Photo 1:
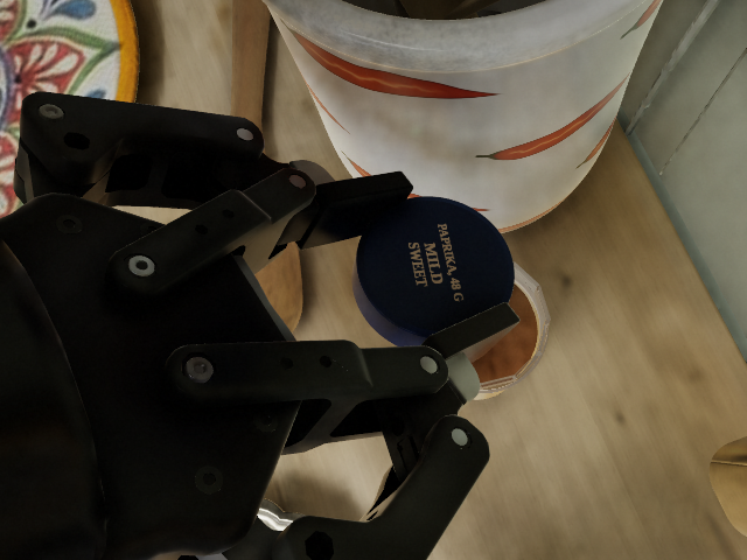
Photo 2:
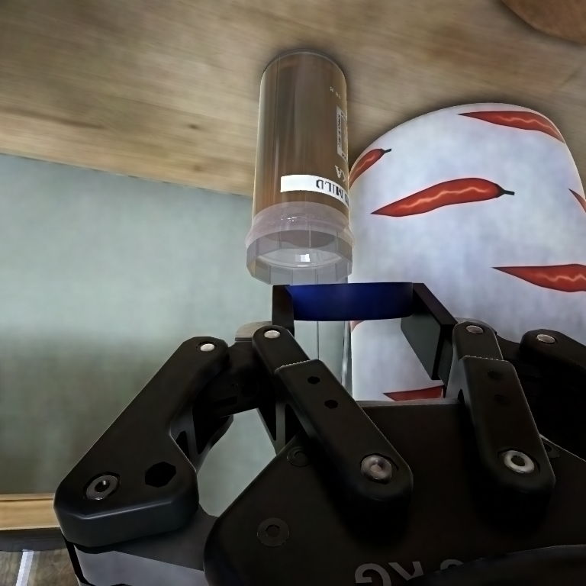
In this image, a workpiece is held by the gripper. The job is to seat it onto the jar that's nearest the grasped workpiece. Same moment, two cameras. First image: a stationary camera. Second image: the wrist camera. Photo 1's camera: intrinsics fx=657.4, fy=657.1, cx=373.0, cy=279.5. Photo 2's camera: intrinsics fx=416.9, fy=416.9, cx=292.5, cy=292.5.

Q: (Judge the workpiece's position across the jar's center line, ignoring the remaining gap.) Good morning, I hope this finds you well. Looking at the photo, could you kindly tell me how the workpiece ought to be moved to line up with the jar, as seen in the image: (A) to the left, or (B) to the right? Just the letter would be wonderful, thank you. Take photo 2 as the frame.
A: A
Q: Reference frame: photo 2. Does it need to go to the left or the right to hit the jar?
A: left
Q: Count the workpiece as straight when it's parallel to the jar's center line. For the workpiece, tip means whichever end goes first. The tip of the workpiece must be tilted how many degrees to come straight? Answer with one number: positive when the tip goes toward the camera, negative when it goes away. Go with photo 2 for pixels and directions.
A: -20°
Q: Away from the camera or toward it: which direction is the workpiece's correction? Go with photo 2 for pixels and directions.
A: Away from the camera.
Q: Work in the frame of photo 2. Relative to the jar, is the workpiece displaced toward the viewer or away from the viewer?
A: Toward the viewer
